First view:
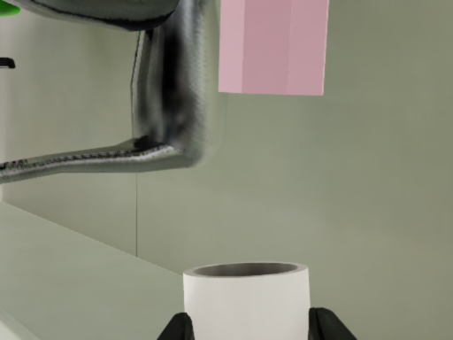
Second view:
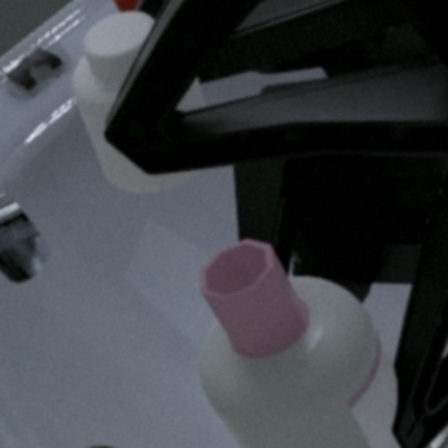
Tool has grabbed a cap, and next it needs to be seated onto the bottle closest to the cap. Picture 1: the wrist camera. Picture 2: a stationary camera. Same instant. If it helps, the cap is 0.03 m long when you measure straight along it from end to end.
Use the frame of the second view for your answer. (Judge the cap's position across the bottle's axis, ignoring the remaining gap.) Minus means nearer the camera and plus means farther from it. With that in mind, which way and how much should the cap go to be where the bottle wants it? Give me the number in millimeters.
-4.9 mm
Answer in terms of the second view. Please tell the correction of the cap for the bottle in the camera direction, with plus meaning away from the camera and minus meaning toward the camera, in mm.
-4.9 mm
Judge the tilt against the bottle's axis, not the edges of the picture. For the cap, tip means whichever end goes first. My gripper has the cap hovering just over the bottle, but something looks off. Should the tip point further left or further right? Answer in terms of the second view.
Further right.
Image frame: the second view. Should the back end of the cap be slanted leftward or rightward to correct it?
It should be slanted leftward.
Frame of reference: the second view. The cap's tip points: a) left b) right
a
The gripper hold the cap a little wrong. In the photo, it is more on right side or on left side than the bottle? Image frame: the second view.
Left side
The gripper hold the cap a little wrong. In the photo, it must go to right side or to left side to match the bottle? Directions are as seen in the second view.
Right side
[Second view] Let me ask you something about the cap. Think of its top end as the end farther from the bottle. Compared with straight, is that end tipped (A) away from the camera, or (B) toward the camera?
B
